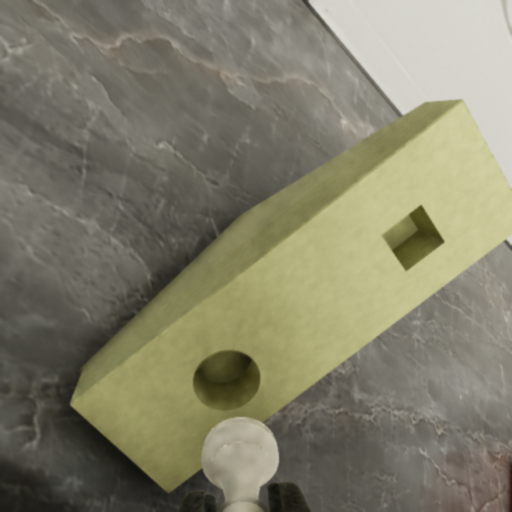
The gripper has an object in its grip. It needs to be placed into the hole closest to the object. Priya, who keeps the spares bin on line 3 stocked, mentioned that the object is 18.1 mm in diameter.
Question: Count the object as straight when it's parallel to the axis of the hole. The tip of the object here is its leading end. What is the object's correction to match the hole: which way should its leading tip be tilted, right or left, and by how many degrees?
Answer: Left, 5 degrees
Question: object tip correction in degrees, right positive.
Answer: -5
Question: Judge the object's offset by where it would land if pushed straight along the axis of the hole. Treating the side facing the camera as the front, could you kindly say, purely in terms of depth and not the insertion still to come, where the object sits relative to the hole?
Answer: In front of it
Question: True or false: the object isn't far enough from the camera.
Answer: True
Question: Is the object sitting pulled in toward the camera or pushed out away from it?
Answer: Pulled in toward the camera, 2 mm.
